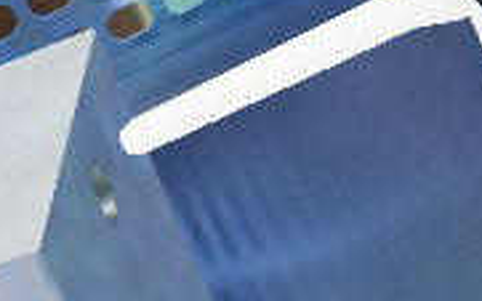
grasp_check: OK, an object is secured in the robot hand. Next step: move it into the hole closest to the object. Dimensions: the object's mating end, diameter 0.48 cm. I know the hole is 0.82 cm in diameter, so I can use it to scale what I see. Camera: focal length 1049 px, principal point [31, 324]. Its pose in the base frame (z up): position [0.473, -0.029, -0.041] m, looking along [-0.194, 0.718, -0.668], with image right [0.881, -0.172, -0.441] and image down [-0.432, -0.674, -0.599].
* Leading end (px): [125, 142]
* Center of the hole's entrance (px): [104, 194]
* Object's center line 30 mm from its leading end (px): [340, 39]
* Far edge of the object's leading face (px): [129, 141]
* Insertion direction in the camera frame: [-0.90, 0.28, 0.34]
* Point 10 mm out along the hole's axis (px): [173, 170]
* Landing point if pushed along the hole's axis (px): [90, 155]
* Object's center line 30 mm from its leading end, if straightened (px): [348, 62]
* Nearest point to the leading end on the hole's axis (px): [139, 182]

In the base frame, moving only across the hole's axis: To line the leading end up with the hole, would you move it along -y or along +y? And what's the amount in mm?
-y, 3.2 mm

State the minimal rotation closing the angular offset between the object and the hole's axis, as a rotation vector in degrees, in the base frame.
[1, 6, -1]

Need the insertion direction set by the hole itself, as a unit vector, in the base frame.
[-0.98, 0.22, 0.00]

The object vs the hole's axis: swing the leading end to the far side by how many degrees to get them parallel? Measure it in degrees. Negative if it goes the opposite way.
-3.0

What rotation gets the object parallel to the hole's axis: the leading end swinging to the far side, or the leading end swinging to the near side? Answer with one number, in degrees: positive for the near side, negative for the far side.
3.0

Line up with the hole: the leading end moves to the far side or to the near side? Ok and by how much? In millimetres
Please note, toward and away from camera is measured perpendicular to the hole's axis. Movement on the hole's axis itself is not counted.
Far side, 0.2 mm

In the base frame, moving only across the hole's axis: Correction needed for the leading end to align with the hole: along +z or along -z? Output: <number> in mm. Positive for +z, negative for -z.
-4.5

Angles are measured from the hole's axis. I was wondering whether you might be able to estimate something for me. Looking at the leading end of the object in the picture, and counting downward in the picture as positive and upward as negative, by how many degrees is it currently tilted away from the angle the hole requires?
+5.7°

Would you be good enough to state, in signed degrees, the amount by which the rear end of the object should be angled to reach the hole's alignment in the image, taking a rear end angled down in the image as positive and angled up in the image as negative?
+5.7°
